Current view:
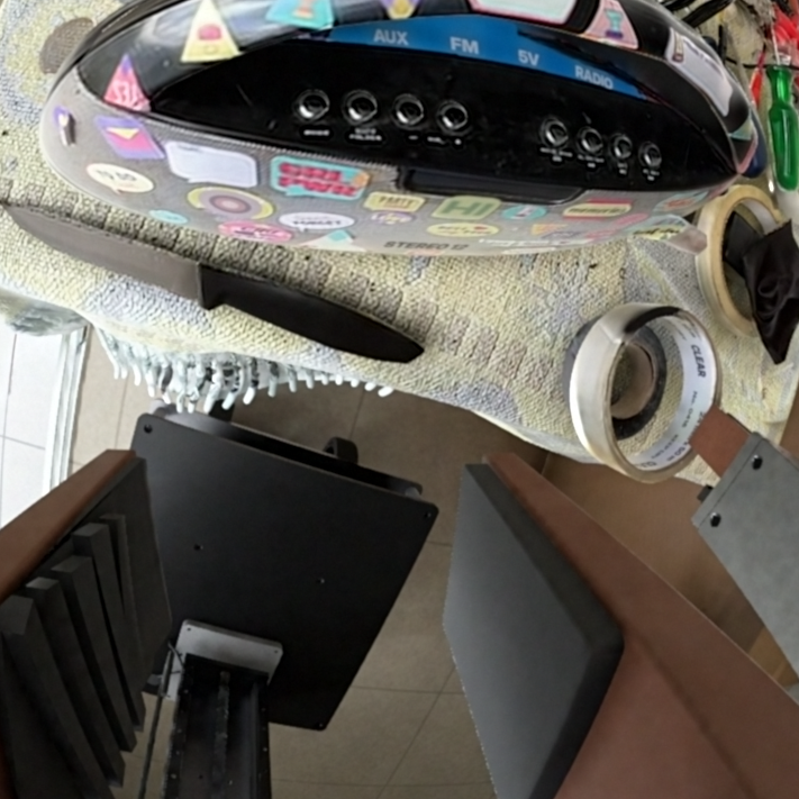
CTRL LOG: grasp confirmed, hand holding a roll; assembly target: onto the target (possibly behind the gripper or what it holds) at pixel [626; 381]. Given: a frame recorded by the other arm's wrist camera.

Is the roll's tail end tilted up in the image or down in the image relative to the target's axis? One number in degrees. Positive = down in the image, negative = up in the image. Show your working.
Leading end at (635, 385)
20 mm back along its center line: (659, 391)
If it were straight, that would be at (658, 393)
The difference has a component of 1.9 px up in the image
At about 1.9 px/mm, that's 1.9 / 1.9 = 1.0 mm
Its tail end leans asin(1.0 / 20) = 3° that way, so its leading end points down in the image
=> -3

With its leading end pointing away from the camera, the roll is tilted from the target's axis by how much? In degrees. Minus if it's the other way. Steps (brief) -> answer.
If it were straight, the roll would be seen about 42° from end-on
It's seen about 43° from end-on
Its tail end leans 43 - 42 = 1° away from the camera, so its leading end points towards the camera
=> -1
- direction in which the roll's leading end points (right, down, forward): [-0.13, -0.19, 0.97]
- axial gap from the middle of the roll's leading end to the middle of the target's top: 8.2 mm
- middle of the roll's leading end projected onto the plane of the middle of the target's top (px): (627, 382)
